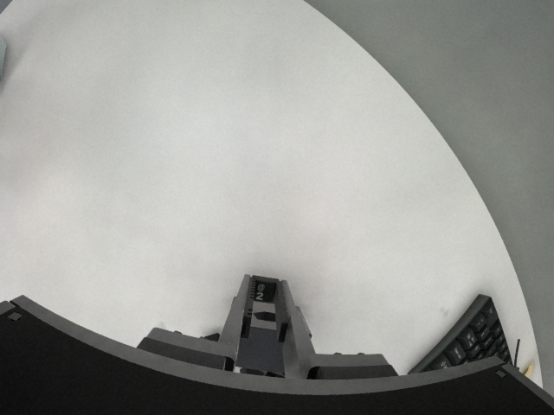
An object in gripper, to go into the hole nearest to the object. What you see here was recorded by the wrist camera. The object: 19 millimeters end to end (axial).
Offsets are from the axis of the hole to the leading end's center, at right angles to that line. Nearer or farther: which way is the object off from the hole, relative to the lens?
Nearer
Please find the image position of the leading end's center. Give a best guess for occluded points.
x=261, y=303
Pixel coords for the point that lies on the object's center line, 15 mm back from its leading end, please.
x=265, y=282
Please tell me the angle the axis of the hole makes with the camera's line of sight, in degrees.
68°
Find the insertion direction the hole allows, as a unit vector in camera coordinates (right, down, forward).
[-0.18, 0.98, -0.05]
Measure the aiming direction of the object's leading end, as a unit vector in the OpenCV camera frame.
[-0.17, 0.99, 0.02]
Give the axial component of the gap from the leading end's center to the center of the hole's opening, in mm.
11.9 mm
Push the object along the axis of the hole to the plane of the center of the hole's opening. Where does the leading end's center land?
x=258, y=318
